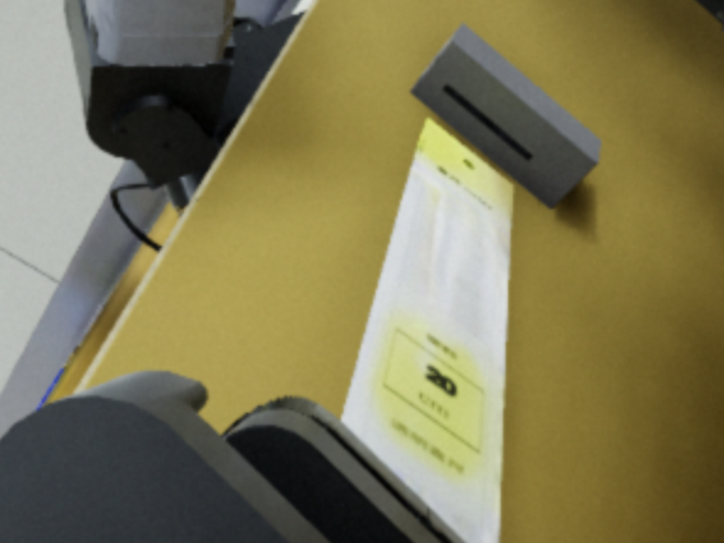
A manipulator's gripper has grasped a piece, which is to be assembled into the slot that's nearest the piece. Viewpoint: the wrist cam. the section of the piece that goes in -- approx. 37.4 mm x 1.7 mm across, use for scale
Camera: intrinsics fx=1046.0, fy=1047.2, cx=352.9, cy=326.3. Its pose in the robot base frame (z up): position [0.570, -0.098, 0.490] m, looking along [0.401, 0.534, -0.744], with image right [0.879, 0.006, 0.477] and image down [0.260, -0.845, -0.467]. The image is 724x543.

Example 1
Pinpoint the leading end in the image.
(470, 153)

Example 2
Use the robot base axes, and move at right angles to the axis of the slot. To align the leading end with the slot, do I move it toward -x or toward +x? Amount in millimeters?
+x, 0.3 mm

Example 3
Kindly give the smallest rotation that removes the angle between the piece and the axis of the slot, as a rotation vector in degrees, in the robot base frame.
[3, -3, -4]

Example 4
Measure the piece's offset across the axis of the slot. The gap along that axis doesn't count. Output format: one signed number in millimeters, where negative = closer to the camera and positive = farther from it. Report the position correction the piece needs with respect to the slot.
-7.3

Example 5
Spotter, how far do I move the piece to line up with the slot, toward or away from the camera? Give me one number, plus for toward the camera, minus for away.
+7.3 mm

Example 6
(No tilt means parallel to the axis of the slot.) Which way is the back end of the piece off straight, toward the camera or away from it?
Toward the camera, by 3°.

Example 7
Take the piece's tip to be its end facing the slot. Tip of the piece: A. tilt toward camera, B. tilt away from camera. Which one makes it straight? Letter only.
A

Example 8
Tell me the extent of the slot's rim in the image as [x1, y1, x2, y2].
[441, 83, 533, 161]

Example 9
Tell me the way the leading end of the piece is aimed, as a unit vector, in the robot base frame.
[0.35, 0.87, -0.35]

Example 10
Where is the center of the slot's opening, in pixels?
(487, 122)

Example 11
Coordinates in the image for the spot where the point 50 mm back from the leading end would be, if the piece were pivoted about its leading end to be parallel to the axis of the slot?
(445, 212)

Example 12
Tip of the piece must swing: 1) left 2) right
2

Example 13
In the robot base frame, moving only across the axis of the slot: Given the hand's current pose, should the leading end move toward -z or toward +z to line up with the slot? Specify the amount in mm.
+z, 7.1 mm

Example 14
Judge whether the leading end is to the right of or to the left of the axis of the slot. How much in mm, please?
Left, 1.7 mm

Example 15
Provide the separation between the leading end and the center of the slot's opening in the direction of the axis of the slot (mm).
13.0 mm

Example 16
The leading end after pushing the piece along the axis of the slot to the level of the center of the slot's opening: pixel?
(475, 139)
